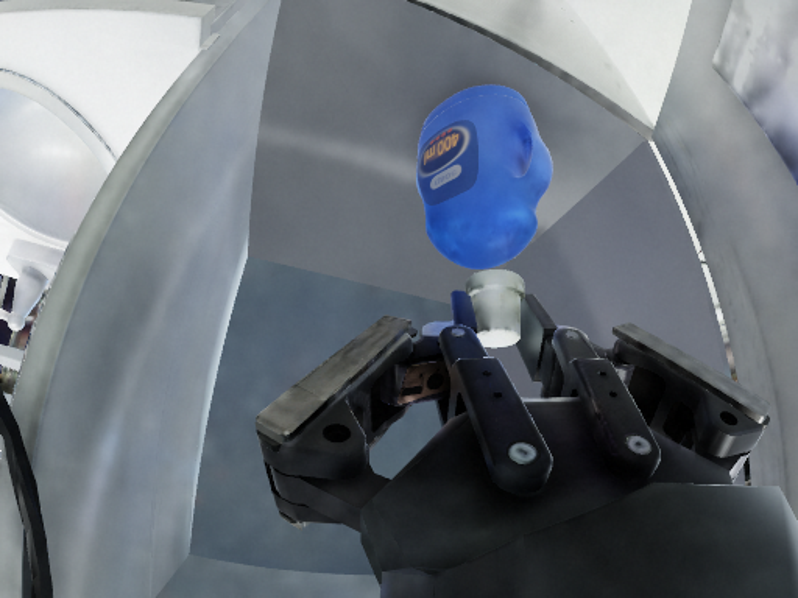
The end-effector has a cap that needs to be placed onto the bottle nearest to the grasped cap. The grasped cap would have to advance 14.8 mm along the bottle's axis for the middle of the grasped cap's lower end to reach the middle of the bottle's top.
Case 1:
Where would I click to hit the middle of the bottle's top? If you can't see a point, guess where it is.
(488, 260)

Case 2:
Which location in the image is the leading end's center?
(494, 284)

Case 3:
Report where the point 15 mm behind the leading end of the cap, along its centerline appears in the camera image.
(495, 316)

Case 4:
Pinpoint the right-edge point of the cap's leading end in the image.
(523, 282)

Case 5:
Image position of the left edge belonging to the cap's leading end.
(464, 286)

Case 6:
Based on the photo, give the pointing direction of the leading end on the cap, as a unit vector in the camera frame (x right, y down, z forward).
[0.07, -0.89, 0.45]

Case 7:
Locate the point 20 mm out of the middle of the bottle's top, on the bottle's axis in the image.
(491, 299)

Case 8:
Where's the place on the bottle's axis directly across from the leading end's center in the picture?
(490, 289)

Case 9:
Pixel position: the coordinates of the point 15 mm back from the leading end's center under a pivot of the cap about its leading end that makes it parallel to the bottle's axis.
(496, 316)

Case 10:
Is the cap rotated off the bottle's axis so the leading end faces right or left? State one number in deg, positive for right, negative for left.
1

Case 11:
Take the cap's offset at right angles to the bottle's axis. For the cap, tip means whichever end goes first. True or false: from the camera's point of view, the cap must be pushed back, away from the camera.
True

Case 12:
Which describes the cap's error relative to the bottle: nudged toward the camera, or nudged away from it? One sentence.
It's nudged toward the camera.
